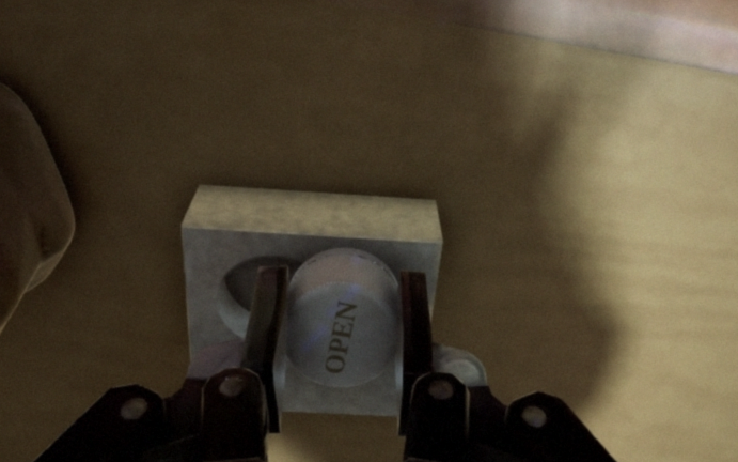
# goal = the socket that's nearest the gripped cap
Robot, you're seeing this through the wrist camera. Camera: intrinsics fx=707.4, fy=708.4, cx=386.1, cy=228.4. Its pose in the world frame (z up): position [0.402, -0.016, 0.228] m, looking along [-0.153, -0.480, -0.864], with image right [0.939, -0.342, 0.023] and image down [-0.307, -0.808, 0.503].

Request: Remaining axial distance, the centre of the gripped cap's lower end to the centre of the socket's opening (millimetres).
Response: 3 mm

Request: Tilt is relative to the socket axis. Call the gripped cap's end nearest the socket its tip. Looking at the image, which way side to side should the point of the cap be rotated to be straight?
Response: Left

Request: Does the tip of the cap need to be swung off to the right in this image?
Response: No.

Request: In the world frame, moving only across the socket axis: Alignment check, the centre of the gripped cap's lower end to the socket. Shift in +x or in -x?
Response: -x

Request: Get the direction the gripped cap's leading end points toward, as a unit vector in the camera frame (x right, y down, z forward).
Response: [-0.02, -0.35, 0.94]

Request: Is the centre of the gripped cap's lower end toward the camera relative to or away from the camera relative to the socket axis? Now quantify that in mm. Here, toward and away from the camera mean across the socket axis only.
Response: Toward, 6 mm

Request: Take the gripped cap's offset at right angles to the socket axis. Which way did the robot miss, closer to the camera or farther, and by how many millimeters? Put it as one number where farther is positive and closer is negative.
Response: -6 mm

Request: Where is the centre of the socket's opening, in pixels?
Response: (273, 302)

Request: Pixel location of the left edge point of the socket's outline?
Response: (216, 296)

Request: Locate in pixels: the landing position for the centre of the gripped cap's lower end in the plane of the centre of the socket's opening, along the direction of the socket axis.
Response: (344, 293)

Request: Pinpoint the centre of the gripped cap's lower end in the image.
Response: (344, 299)

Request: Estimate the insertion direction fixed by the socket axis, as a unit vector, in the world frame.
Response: [0.00, 0.00, -1.00]

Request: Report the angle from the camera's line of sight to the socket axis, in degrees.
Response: 36.8°

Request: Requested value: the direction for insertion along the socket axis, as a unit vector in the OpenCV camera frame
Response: [-0.02, -0.50, 0.86]

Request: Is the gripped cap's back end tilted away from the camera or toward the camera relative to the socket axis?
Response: Toward

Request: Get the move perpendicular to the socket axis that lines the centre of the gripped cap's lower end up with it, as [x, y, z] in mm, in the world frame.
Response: [-19.7, 4.2, 0.0]

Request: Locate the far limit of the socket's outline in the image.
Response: (269, 347)
